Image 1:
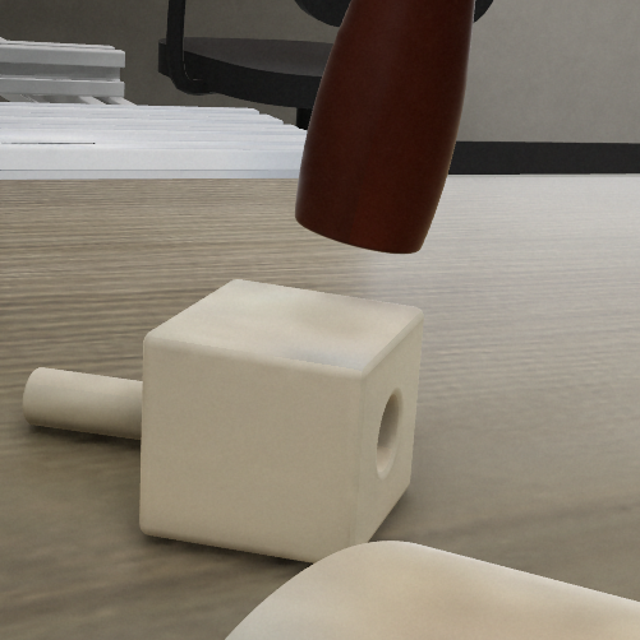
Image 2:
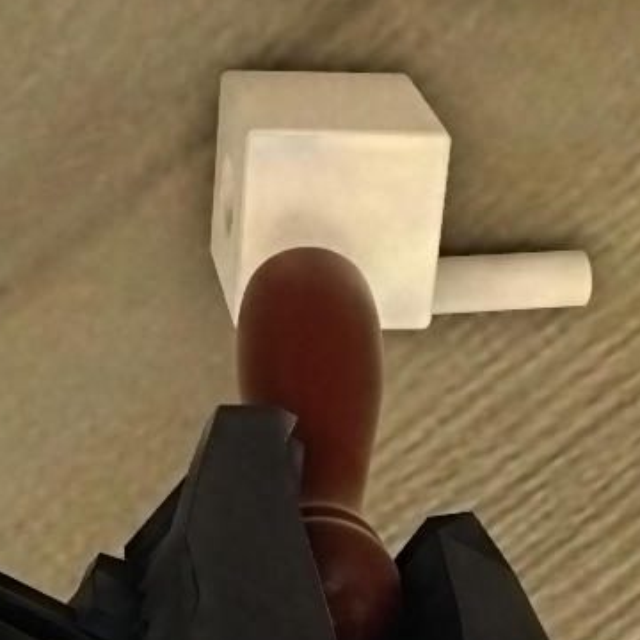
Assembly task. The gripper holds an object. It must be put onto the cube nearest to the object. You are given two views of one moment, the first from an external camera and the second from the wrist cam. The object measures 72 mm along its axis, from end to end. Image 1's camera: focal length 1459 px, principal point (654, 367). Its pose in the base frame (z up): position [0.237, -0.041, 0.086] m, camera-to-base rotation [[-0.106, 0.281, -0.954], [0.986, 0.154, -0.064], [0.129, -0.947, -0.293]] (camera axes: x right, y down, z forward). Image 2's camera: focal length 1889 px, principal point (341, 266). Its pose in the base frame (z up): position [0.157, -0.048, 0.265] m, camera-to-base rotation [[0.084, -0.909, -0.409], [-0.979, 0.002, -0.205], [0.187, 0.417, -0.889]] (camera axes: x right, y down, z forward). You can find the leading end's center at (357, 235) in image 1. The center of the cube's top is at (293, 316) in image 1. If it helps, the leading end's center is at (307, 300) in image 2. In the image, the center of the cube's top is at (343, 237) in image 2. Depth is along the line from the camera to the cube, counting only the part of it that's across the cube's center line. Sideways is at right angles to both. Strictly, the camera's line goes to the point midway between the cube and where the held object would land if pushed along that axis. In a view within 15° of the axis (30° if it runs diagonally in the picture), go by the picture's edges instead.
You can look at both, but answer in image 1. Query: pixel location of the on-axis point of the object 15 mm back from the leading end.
(384, 128)

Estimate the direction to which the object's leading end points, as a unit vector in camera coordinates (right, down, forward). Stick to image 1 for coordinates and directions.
[-0.28, 0.93, 0.22]

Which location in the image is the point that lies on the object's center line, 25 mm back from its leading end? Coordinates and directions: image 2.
(311, 401)

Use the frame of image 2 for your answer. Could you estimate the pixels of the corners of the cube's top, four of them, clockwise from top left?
(247, 135), (454, 137), (431, 332), (234, 334)

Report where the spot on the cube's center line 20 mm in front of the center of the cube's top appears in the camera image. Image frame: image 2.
(371, 299)

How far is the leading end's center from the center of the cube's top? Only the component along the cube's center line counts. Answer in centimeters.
1.14 cm

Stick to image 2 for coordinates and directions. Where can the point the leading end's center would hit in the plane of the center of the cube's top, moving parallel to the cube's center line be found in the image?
(293, 265)

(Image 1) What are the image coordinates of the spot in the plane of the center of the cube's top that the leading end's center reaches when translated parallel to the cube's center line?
(351, 316)

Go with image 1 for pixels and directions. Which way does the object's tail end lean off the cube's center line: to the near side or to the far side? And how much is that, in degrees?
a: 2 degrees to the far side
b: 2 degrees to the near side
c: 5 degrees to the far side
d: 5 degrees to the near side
a

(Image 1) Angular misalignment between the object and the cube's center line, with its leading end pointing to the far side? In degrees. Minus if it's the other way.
-2

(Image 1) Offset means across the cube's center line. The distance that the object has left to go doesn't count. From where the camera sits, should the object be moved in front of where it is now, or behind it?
in front

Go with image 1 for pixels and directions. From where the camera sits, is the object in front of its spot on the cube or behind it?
behind

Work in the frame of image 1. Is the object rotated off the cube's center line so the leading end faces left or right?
Left

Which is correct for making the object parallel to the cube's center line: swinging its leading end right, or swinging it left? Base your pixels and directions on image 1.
Right

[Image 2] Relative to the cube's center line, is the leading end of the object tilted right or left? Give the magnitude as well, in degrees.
10 degrees right
